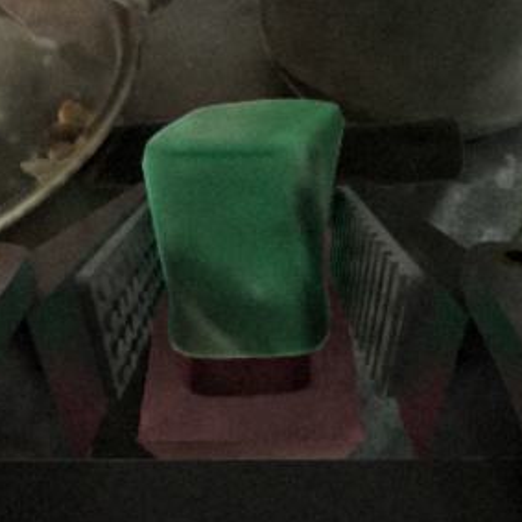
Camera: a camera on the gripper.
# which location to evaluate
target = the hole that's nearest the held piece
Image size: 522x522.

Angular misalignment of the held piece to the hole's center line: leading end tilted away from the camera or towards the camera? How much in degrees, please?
Towards, 23°

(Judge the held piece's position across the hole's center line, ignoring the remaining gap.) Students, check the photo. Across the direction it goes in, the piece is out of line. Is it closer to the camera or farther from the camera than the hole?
Closer

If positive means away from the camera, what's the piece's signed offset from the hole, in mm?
-4.2 mm

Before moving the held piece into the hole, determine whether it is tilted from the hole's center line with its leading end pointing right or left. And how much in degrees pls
Left, 1°

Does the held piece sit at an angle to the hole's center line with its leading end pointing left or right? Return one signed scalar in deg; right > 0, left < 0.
-1

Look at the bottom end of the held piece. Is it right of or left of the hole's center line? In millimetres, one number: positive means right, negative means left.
0.4
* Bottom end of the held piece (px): (252, 298)
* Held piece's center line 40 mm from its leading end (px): (251, 138)
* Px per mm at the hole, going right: 3.2
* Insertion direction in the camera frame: [0.00, 0.48, 0.88]
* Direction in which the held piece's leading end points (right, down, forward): [0.00, 0.79, 0.62]
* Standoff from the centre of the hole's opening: 18.6 mm
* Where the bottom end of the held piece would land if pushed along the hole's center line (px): (252, 330)
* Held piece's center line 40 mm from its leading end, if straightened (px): (249, 180)
